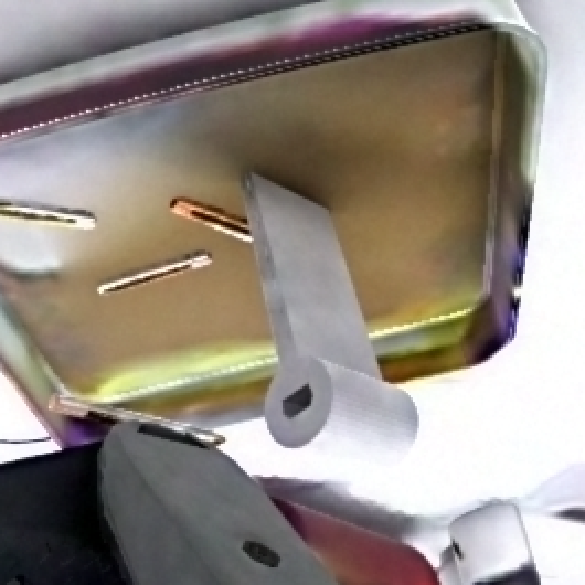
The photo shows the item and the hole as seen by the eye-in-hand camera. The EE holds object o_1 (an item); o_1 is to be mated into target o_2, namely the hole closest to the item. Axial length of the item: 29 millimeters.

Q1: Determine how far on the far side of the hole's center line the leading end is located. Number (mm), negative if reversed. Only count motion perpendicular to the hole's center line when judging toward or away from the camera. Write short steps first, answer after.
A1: Leading end at (224, 442), hole at (297, 402)
Gap along the axis ≈ 18.5 mm
Pushed straight in, it lands at (308, 463)
Its miss has a component of 26.9 px towards the camera
Scale that way ≈ 4.29 px/mm
Offset = 26.9 / 4.29 = 6.3 mm
Answer: -6.3

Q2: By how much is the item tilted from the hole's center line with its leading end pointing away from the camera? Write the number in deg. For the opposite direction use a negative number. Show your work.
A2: Leading end at (224, 442)
20 mm back along its center line: (108, 415)
If it were straight, that would be at (116, 416)
The difference has a component of 8.0 px away from the camera
At about 4.06 px/mm, that's 8.0 / 4.06 = 2.0 mm
Its back end leans asin(2.0 / 20) = 6° that way, so its leading end points towards the camera
Answer: -6

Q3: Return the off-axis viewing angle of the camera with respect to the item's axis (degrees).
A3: 55

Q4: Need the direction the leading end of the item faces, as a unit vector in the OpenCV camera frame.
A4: [0.77, 0.21, 0.61]
